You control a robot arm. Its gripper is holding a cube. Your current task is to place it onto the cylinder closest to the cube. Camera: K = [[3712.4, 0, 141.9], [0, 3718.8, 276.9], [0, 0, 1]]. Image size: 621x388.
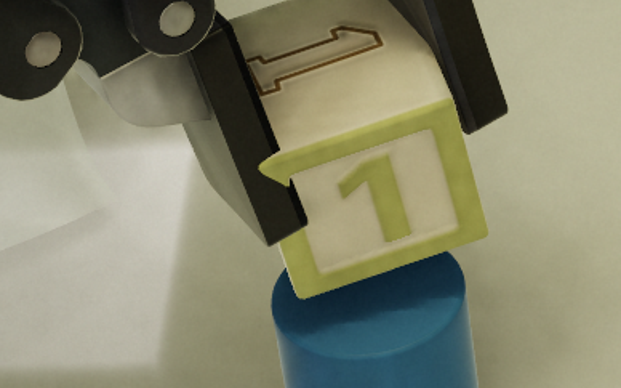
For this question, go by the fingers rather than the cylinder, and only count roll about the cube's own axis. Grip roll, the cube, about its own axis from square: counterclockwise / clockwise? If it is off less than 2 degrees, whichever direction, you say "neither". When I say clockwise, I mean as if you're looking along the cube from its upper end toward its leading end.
Clockwise

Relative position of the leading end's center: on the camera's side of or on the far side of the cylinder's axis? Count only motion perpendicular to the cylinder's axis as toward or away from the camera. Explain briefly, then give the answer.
Leading end at [367, 200], cylinder at [367, 290]
Gap along the axis ≈ 10.3 mm
Pushed straight on, it lands at [374, 253]
Its miss has a component of 35.5 px away from the camera
Scale that way ≈ 4.39 px/mm
Offset = 35.5 / 4.39 = 8.1 mm
So: Far side

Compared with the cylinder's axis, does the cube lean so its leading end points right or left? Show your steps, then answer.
Leading end at [367, 200]
30 mm back along its center line: [324, 59]
If it were straight, that would be at [343, 38]
The difference has a component of 21.8 px left
At about 7.09 px/mm, that's 21.8 / 7.09 = 3.1 mm
Its upper end leans asin(3.1 / 30) = 6° that way, so its leading end points right
So: Right

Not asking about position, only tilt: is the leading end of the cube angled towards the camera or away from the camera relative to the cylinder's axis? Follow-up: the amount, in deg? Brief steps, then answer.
If it were straight, the cube would be seen about 51° from end-on
It's seen about 44° from end-on
Its upper end leans 51 - 44 = 7° towards the camera, so its leading end points away from the camera
So: Away, 7 degrees

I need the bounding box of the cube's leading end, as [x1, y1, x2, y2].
[247, 98, 491, 306]

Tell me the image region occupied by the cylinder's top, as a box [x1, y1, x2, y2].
[270, 227, 464, 355]

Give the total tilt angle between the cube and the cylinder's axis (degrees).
9 degrees
